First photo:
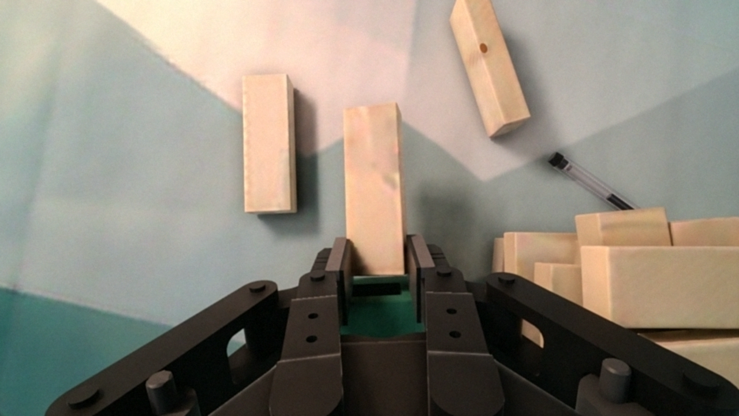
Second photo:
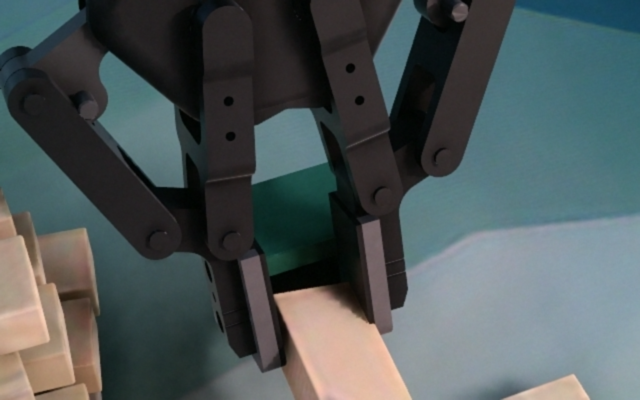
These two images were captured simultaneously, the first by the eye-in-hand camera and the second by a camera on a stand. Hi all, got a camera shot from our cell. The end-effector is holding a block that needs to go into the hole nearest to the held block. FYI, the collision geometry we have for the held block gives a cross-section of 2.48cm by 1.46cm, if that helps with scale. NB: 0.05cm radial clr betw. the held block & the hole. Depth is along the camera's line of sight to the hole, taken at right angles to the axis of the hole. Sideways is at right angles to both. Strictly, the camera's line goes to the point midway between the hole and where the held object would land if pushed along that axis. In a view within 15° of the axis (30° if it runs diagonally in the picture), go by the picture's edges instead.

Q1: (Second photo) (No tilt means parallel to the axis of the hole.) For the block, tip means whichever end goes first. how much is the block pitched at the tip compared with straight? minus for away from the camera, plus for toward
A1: +14°
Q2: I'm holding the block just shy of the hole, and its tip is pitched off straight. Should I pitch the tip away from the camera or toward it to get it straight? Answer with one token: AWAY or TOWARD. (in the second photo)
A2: AWAY
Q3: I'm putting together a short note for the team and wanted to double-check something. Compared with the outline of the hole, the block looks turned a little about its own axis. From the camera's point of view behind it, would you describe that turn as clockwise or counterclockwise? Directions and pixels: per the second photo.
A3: Clockwise
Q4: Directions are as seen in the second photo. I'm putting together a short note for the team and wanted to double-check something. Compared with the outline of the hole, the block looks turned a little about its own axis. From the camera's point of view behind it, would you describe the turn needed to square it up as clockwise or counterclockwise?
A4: Counterclockwise
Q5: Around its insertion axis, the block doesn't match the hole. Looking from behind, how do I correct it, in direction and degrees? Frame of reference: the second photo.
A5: Counter-clockwise by 13°
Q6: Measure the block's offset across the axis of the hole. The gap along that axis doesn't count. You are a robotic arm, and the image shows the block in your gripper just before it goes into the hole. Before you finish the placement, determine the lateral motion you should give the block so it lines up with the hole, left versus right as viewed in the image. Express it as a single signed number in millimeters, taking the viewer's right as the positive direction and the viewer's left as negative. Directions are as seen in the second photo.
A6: +4 mm
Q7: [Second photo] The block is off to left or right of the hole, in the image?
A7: Left
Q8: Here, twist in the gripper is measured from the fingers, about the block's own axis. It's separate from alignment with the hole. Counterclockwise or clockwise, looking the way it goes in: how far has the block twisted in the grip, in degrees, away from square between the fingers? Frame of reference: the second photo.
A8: clockwise, 12 degrees
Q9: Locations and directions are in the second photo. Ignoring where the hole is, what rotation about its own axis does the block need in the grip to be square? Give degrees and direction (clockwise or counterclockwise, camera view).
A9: 12° counterclockwise
